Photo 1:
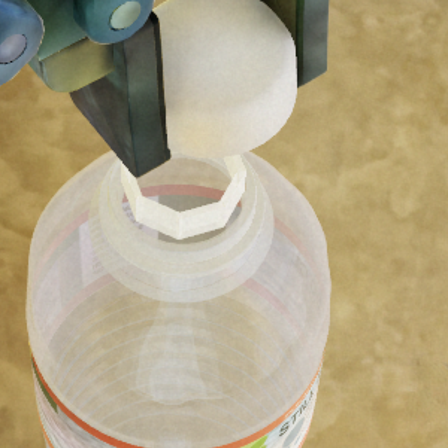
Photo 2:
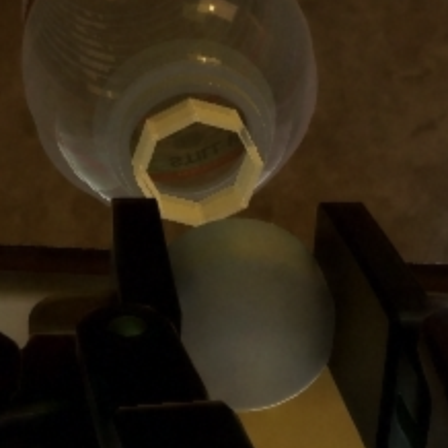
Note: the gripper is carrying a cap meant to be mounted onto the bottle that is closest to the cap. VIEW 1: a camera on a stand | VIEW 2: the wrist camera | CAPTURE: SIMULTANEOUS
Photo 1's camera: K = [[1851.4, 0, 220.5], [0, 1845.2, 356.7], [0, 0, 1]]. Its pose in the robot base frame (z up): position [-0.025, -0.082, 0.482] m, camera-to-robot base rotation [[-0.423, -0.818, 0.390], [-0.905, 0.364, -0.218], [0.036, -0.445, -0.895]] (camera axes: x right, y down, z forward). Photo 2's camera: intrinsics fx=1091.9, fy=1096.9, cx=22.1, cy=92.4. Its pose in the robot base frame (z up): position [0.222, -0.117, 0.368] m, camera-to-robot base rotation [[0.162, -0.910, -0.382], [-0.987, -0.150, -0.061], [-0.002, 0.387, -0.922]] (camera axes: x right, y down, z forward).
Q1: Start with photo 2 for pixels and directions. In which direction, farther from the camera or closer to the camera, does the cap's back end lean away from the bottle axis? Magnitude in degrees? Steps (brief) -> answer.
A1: If it were straight, the cap would be seen about 35° from end-on
It's seen about 30° from end-on
Its back end leans 35 - 30 = 5° closer to the camera, so its leading end points farther from the camera
So: Closer, 5°
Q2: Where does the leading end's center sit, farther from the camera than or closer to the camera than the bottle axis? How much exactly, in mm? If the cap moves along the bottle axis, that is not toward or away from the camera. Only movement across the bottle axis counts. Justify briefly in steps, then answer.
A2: Photo 2: leading end at (233, 299), bottle at (199, 172)
Photo 1: leading end at (213, 90), bottle at (183, 165)
Let g be the gap along the axis, d the offset away from photo 2's camera, and s the offset to the right in photo 2
s ≈ -1.1 mm
In photo 2 it looks 20.2 mm out along the axis: 0.47 g + 0.88 d + 0.01 s = 20.2
In photo 1 it looks 12.8 mm out along the axis: 0.54 g - 0.49 d + 0.69 s = 12.8
Solving: g = 31.0 mm, d = 6.4 mm
So: Farther, 6.4 mm
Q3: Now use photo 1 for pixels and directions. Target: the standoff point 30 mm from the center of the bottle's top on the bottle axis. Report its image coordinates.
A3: (187, 70)
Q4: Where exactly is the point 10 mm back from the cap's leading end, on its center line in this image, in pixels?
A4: (210, 53)
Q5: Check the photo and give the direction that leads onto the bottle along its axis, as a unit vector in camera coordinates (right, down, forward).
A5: [-0.04, 0.44, 0.89]
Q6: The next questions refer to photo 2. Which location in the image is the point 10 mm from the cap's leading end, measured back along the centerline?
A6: (243, 333)
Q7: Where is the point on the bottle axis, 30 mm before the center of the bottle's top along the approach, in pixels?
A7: (228, 260)
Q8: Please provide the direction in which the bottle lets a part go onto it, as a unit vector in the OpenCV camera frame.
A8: [0.00, -0.39, 0.92]
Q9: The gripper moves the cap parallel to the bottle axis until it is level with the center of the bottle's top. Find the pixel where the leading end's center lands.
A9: (203, 203)
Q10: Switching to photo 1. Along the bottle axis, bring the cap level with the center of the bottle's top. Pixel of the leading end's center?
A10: (207, 187)
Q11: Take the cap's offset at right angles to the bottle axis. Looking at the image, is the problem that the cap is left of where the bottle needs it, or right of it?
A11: It's right of it.
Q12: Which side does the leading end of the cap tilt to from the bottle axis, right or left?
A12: Right
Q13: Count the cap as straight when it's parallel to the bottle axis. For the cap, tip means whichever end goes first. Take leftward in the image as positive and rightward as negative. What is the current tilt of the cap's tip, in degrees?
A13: -4°
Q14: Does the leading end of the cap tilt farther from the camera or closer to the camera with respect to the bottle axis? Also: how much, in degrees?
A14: Closer, 2°
